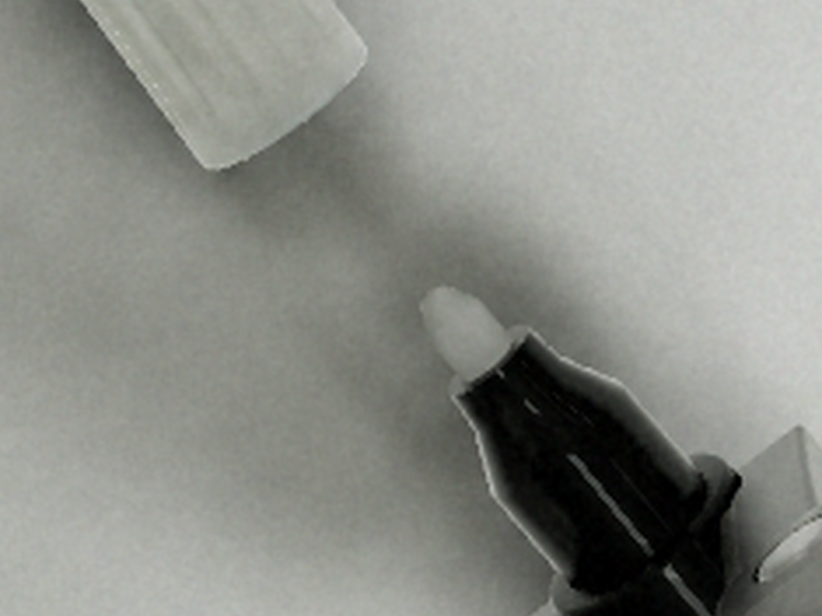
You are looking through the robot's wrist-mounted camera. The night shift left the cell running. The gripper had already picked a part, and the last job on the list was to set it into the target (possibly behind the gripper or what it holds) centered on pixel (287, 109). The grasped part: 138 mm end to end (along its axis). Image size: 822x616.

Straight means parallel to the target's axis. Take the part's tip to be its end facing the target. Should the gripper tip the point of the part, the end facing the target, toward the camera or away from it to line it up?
Toward the camera

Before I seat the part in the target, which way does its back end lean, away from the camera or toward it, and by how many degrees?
Toward the camera, by 3 degrees.

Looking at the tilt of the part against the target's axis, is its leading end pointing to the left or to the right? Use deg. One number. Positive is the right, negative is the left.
-5

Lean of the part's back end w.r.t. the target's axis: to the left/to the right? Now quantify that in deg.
5 deg right

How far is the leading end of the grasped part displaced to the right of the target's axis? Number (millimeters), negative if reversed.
0.4

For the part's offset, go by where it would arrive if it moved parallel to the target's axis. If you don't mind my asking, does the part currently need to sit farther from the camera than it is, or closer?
farther

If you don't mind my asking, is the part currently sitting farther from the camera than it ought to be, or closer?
closer

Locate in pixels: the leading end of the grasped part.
(428, 290)

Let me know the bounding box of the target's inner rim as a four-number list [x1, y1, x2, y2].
[216, 56, 358, 164]

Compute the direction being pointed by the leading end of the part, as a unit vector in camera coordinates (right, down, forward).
[-0.64, -0.74, -0.18]

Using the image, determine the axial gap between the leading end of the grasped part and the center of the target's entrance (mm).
12.8

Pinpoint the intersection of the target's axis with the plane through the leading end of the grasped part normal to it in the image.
(397, 260)

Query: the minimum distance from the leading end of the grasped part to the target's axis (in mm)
9.9
